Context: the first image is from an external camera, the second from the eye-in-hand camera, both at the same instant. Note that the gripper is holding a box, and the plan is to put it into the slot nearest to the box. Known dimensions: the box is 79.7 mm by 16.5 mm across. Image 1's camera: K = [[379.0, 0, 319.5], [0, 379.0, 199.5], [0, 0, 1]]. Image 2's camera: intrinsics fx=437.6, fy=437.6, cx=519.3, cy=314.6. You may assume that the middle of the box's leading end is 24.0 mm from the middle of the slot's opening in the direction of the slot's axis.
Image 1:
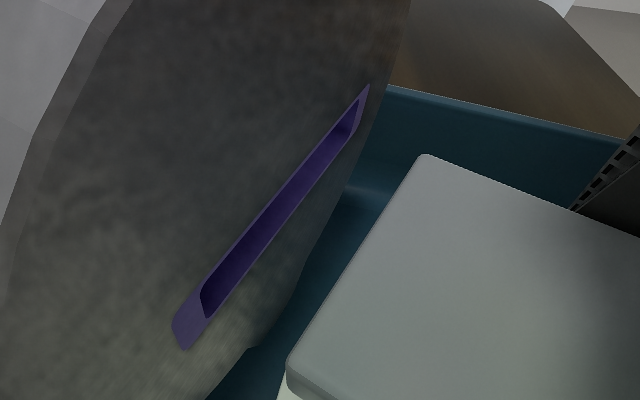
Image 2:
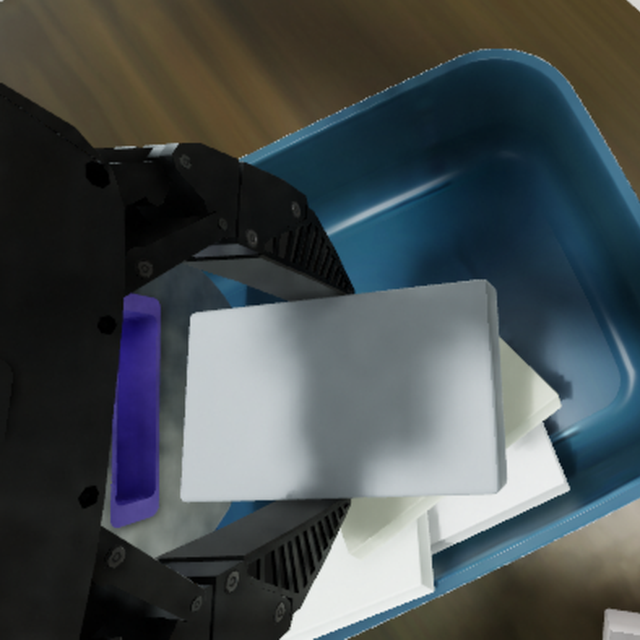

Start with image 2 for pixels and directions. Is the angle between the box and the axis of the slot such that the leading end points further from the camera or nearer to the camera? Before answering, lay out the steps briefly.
Leading end at (199, 403)
50 mm back along its center line: (300, 396)
If it were straight, that would be at (308, 389)
The difference has a component of 7.4 px nearer to the camera
At about 1.34 px/mm, that's 7.4 / 1.34 = 5.5 mm
Its back end leans asin(5.5 / 50) = 6° that way, so its leading end points further from the camera
So: Further

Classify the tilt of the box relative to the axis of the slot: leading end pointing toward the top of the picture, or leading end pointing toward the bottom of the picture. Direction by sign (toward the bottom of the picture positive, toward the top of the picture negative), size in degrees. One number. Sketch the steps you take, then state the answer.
Leading end at (199, 403)
50 mm back along its center line: (300, 396)
If it were straight, that would be at (308, 389)
The difference has a component of 5.4 px toward the bottom of the picture
At about 2.36 px/mm, that's 5.4 / 2.36 = 2.3 mm
Its back end leans asin(2.3 / 50) = 3° that way, so its leading end points toward the top of the picture
So: -3

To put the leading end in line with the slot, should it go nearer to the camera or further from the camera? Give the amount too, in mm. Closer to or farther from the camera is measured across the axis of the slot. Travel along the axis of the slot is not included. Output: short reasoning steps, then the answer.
Image 2: leading end at (199, 403), slot at (137, 403)
Image 1: leading end at (363, 248), slot at (296, 190)
Let g be the gap along the axis, d the offset away from image 2's camera, and s the offset downward in image 2
s ≈ 3.4 mm
In image 2 it looks 20.4 mm out along the axis: 0.7 g + 0.71 d - 0.01 s = 20.4
In image 1 it looks 23.8 mm out along the axis: 0.96 g + 0.22 d - 0.15 s = 23.8
Solving: g = 24.2 mm, d = 4.9 mm
So: Nearer, 4.9 mm
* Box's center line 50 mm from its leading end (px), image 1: (552, 344)
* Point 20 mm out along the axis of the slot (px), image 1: (358, 223)
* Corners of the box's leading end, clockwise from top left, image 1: (421, 149), (410, 183), (282, 386), (280, 362)
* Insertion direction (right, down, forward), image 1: [-0.87, -0.45, 0.20]
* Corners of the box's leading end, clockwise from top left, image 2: (187, 313), (218, 318), (210, 493), (177, 502)
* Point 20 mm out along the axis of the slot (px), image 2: (180, 398)
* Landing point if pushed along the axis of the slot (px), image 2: (148, 410)
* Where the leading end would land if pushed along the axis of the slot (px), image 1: (289, 208)
